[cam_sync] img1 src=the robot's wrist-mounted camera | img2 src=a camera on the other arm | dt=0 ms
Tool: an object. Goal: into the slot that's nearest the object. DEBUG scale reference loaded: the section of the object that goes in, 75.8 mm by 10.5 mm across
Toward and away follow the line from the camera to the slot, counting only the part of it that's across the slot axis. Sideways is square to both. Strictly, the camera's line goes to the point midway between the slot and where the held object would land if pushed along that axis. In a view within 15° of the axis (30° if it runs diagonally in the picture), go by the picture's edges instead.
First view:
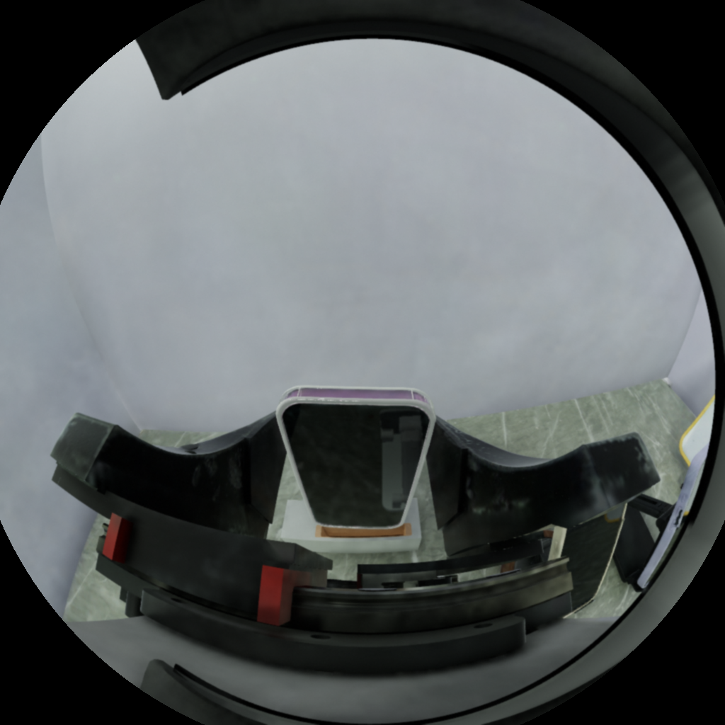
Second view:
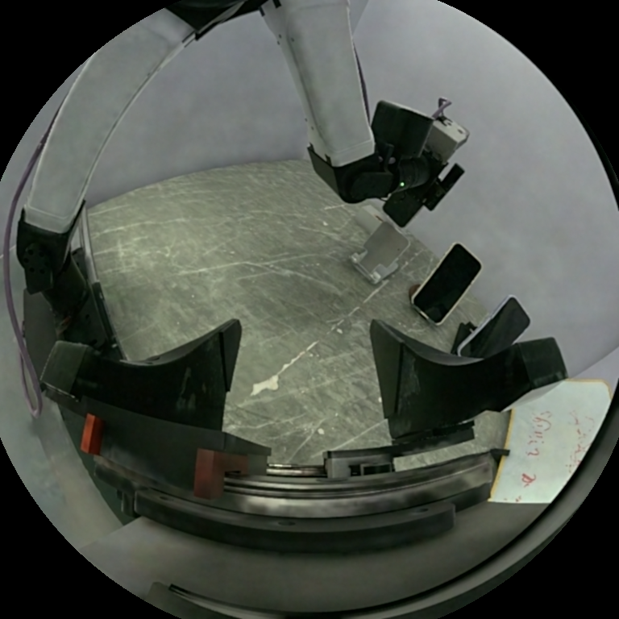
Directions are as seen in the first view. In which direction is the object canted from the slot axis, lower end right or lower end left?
Left
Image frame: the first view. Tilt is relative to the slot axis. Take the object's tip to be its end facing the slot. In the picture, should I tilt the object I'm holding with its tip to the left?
No
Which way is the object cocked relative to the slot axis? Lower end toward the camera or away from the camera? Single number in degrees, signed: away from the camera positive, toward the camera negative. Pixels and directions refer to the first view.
1
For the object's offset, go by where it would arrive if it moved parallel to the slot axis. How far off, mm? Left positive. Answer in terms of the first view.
2.4 mm
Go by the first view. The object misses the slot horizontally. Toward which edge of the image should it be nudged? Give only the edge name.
right
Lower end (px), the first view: [357, 523]
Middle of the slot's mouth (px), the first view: [362, 531]
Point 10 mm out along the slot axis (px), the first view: [361, 527]
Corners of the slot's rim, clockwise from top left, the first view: [321, 525], [405, 523], [405, 535], [320, 536]
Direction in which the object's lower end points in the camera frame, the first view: [-0.01, 0.82, 0.57]
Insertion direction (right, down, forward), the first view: [0.09, 0.82, 0.57]
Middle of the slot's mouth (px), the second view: [388, 226]
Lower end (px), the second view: [391, 220]
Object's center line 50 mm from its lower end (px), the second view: [403, 204]
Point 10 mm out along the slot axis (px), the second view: [390, 222]
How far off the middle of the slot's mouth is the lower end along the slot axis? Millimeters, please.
Hard to tell at this size: roughly 8 to 35 mm. A closer look would settle it.
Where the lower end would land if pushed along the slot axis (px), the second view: [387, 225]
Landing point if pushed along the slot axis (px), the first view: [359, 529]
